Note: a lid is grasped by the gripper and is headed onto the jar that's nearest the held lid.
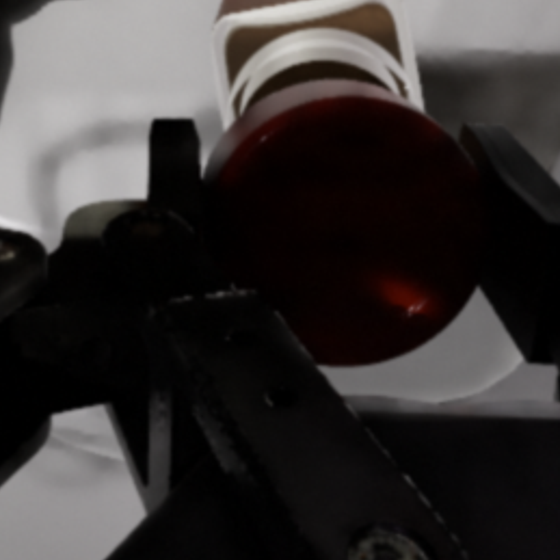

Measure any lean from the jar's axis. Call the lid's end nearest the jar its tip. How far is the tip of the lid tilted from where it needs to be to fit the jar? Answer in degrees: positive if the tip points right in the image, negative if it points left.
-9°
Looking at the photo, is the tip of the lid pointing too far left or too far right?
It's pointing too far left.
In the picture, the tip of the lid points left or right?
left
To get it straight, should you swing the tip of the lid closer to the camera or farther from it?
closer
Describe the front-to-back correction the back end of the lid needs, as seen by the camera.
Leaning away from the camera
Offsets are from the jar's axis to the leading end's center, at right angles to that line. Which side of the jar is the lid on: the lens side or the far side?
the far side
